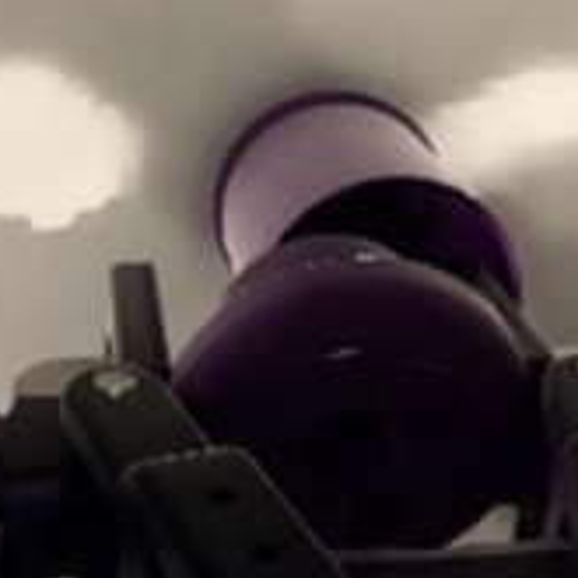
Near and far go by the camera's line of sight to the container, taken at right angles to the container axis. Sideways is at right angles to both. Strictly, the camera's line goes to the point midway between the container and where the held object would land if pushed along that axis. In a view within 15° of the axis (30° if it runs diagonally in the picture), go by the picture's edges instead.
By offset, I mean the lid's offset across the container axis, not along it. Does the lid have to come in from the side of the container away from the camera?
No

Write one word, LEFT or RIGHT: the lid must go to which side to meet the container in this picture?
RIGHT

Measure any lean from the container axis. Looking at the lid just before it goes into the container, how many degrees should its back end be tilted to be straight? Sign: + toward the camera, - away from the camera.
+11°

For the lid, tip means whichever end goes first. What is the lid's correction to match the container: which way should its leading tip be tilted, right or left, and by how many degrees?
Left, 6 degrees

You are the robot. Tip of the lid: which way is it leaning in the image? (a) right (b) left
a
